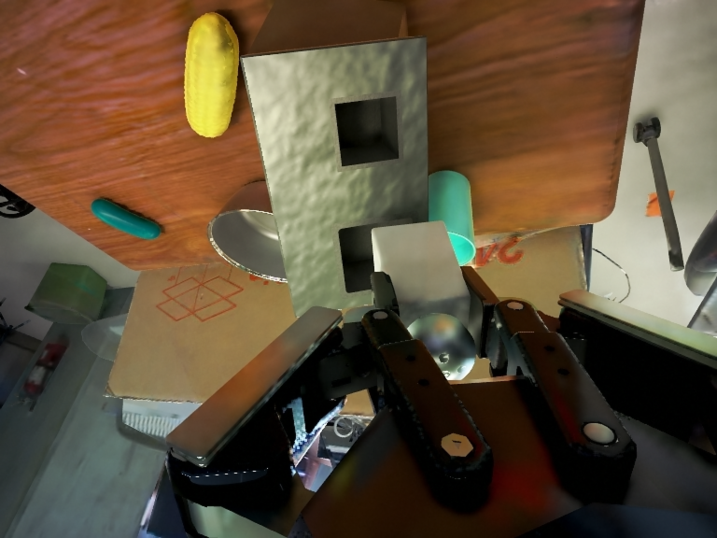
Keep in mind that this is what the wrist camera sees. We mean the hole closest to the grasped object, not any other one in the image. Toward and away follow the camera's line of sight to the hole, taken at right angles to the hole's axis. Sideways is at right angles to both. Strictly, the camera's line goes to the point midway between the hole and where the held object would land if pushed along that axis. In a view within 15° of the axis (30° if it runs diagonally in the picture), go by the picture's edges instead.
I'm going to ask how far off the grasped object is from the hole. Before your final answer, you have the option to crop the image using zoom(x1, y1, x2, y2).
zoom(310, 120, 630, 440)
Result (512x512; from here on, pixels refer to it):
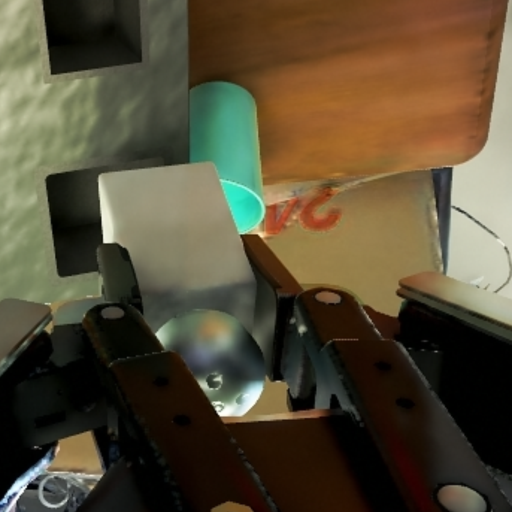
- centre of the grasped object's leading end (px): (157, 216)
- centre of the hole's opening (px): (109, 219)
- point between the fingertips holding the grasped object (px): (177, 272)
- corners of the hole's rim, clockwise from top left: (44, 175), (163, 156), (167, 259), (58, 278)
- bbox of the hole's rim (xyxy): [44, 156, 167, 278]
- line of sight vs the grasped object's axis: 32°
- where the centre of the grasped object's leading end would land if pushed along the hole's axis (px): (146, 198)
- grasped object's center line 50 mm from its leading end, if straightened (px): (214, 307)
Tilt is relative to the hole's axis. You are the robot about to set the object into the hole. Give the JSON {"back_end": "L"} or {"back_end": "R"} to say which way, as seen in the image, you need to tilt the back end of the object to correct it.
{"back_end": "R"}
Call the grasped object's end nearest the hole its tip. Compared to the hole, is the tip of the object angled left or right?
Right.
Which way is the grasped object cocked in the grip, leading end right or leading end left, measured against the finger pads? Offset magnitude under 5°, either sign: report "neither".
neither
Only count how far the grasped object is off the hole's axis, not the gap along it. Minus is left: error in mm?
13.9 mm
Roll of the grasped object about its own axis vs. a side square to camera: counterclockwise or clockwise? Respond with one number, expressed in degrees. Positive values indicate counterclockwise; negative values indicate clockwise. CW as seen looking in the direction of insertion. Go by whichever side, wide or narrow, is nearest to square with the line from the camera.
-13
